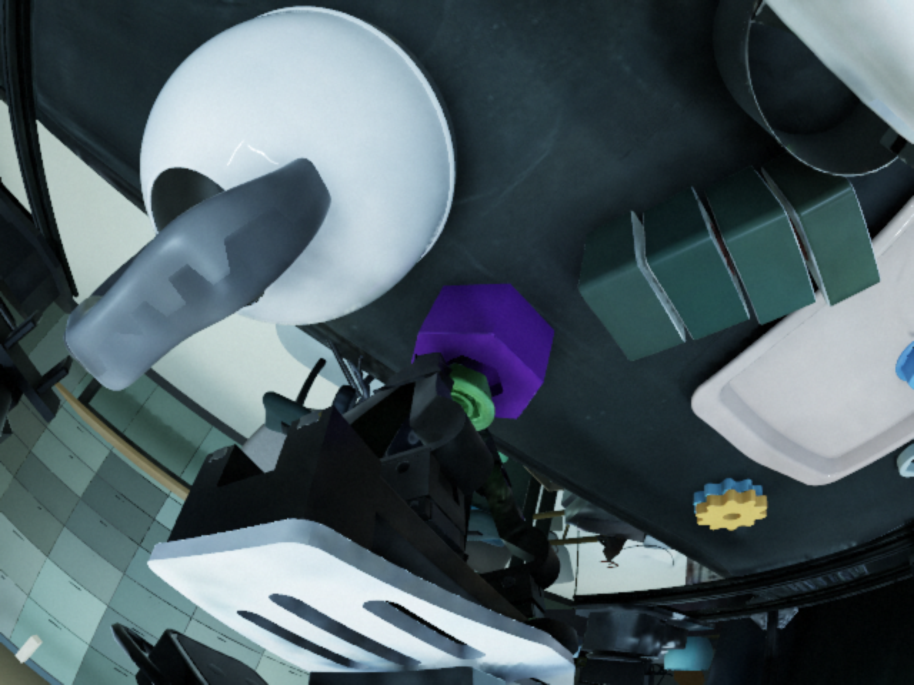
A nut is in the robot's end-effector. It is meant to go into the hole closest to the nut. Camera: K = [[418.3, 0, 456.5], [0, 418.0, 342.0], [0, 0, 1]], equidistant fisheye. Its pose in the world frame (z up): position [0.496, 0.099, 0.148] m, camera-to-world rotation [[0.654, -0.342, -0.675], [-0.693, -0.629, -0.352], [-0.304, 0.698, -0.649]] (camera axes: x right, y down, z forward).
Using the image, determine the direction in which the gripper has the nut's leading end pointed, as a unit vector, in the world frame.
[-0.07, -0.06, -1.00]
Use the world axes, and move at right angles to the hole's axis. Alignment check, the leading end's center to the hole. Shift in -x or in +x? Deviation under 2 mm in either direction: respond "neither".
+x
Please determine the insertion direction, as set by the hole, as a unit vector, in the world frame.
[0.00, 0.00, -1.00]
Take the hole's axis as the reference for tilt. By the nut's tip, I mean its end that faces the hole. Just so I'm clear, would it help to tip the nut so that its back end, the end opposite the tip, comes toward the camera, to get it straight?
No
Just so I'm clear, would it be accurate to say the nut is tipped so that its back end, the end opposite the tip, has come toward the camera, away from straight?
Yes
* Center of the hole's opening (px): (471, 379)
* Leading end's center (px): (463, 385)
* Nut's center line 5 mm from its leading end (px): (459, 393)
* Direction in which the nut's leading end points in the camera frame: [0.30, -0.63, 0.71]
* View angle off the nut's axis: 49°
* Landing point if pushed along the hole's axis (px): (464, 380)
